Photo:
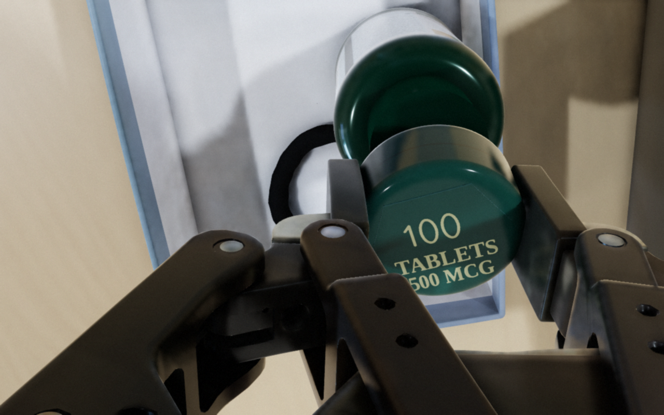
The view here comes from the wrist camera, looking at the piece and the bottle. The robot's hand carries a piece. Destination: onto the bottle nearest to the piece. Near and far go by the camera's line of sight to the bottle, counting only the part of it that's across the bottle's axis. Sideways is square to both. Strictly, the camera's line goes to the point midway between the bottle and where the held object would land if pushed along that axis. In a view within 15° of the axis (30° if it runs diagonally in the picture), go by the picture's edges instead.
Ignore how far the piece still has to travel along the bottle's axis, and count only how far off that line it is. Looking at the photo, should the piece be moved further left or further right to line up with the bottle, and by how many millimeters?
Further right, 3.3 mm
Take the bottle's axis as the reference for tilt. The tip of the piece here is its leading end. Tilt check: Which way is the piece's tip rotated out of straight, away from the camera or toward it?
The tip is rotated 14.4° toward the camera.
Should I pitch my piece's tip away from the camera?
Yes.
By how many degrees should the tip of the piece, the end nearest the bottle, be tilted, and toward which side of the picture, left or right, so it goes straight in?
5.3° to the left
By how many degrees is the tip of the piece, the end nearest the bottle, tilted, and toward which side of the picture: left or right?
5.3° to the right
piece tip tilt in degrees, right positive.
5.3
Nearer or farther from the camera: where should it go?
nearer
